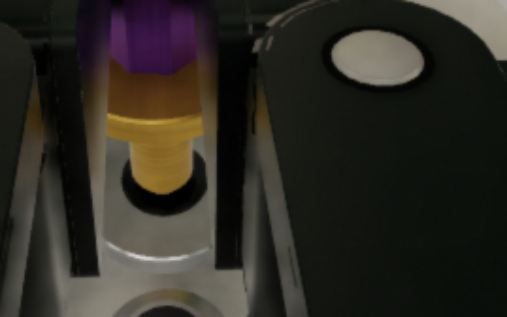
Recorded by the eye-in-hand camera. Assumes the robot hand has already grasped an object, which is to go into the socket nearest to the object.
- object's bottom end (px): (162, 179)
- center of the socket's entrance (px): (165, 177)
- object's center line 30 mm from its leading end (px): (155, 23)
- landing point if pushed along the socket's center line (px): (166, 210)
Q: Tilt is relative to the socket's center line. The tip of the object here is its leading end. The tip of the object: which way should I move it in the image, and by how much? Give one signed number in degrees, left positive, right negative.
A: -2°
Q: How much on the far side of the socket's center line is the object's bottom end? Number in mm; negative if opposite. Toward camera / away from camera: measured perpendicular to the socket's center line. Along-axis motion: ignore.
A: -5.4
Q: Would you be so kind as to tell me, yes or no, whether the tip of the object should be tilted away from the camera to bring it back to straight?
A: Yes
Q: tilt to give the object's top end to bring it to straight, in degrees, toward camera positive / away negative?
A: +2°
